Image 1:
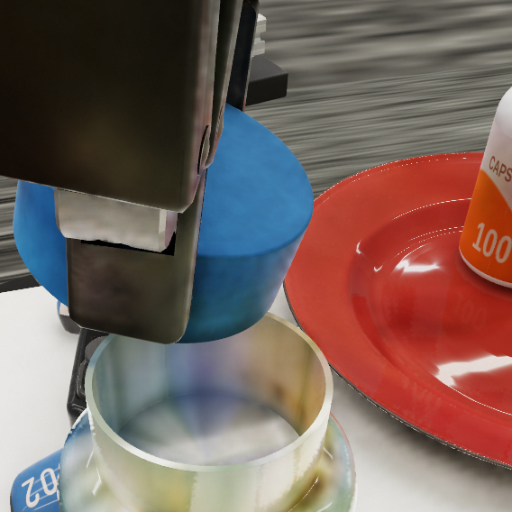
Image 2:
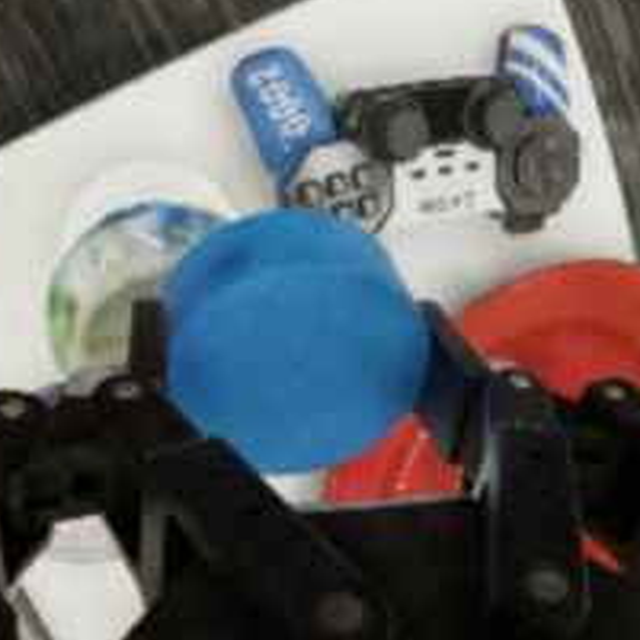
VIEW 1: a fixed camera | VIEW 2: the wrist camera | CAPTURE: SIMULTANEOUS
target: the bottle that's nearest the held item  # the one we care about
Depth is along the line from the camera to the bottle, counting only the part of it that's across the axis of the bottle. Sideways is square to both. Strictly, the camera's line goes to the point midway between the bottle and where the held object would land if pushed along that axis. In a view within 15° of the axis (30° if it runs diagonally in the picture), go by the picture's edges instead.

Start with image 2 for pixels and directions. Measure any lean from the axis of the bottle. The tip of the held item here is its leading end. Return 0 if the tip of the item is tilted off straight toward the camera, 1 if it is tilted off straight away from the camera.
0

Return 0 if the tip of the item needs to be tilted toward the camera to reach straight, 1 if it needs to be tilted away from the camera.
1

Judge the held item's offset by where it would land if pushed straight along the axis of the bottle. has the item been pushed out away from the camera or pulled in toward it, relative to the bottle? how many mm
pulled in toward the camera, 7.4 mm

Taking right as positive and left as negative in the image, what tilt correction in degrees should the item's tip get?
-7°

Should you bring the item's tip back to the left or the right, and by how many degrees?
The left, 7°

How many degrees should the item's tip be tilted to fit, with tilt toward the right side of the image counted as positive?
-7°

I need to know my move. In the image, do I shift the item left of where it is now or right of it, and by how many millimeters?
Left of it, 28.9 mm
